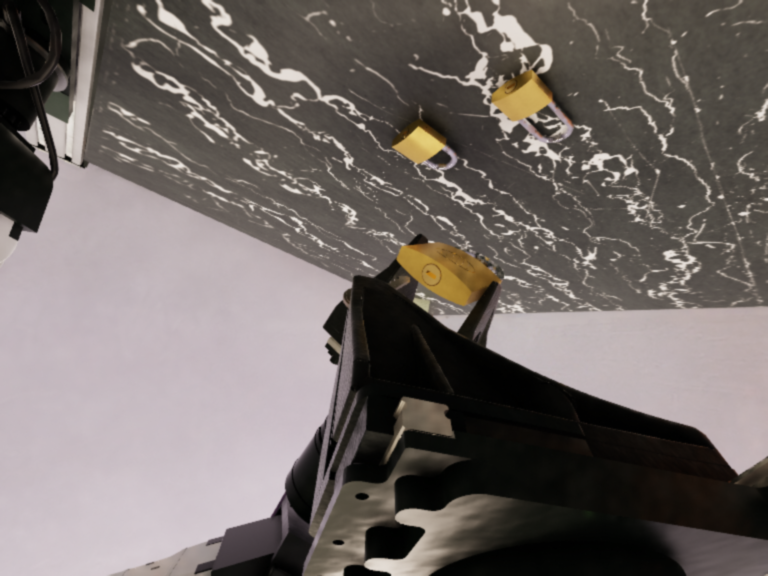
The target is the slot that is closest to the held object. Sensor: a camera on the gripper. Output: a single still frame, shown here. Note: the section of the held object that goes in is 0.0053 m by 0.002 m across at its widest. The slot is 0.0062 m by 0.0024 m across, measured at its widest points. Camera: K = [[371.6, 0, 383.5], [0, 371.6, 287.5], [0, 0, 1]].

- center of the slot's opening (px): (431, 274)
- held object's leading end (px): (408, 278)
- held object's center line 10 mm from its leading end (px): (397, 284)
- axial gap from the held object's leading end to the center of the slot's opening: 22.2 mm
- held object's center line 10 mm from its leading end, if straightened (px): (395, 281)
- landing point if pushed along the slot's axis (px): (433, 272)
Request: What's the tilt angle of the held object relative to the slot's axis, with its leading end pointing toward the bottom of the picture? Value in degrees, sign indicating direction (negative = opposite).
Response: -10
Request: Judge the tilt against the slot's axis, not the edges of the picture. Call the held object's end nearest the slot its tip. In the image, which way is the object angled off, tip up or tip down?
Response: Tip up
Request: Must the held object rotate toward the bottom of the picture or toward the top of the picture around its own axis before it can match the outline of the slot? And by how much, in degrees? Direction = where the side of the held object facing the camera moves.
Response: Unclear from this view: somewhere between 6 degrees up and 22 degrees down. I'd look again from closer, or from another side.
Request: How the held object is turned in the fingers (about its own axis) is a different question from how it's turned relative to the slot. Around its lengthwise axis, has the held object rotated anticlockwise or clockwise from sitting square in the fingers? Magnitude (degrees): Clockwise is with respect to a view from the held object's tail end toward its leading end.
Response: Hard to tell from this view: probably between 13 degrees clockwise and 15 degrees anticlockwise. A closer look or another angle would help.
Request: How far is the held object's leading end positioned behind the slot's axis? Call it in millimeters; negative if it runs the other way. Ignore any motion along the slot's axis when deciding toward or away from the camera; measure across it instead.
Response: -1.4
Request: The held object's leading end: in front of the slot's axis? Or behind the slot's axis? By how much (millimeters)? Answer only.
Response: in front, 1.4 mm
